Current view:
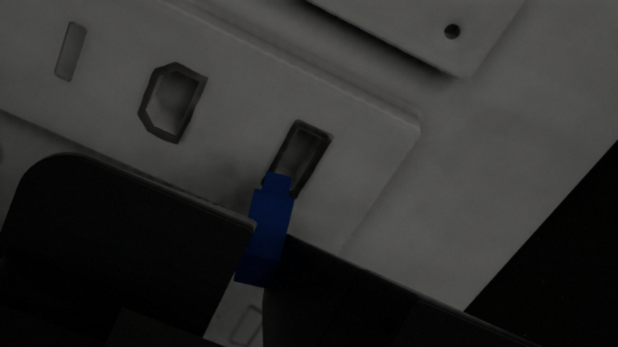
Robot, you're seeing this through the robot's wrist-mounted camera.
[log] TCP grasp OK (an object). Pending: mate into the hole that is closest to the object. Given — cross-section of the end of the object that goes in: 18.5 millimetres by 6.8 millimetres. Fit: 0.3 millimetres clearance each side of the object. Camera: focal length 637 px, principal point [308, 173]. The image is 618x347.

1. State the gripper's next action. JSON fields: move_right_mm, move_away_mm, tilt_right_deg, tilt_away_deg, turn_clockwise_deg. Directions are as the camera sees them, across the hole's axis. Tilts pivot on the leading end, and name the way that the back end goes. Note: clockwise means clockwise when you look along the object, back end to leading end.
{"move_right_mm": 4.0, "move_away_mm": -6.5, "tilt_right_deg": 1, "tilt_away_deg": -4, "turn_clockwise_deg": 14}
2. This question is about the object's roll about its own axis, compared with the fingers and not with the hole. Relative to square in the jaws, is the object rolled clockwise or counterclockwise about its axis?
counterclockwise
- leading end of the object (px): [272, 201]
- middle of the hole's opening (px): [295, 161]
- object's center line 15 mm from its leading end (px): [263, 239]
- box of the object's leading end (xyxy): [254, 171, 292, 229]
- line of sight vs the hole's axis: 31 deg
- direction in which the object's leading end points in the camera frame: [0.10, -0.58, 0.81]
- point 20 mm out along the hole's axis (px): [288, 202]
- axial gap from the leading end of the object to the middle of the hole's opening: 11.3 mm
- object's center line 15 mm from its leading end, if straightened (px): [265, 236]
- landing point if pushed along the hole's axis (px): [277, 178]
